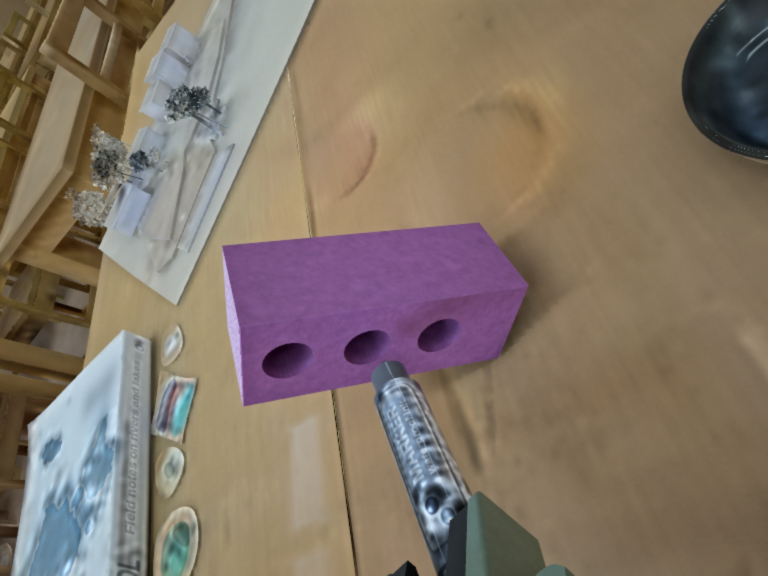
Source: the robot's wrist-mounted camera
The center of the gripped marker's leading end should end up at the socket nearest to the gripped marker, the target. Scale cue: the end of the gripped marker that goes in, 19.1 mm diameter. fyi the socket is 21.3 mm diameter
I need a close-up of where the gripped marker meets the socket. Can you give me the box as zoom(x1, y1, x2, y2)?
zoom(280, 250, 550, 520)
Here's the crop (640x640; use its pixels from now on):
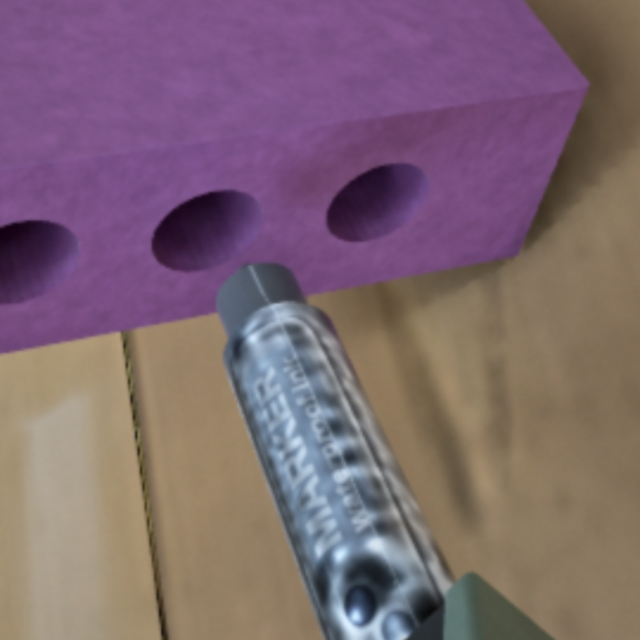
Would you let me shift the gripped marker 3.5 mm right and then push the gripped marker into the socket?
No. That move goes the wrong way. Tilt the gripped marker's tail end 9° to the far side, pivoting on its leading end. Move the gripped marker 3.5 mm left. Then guide it straight in.
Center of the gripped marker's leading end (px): (245, 267)
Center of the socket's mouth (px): (208, 232)
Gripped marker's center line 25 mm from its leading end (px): (288, 370)
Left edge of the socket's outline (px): (153, 256)
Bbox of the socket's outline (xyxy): [151, 190, 263, 271]
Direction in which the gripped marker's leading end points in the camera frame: [-0.28, -0.55, 0.79]
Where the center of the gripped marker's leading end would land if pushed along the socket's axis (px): (226, 224)
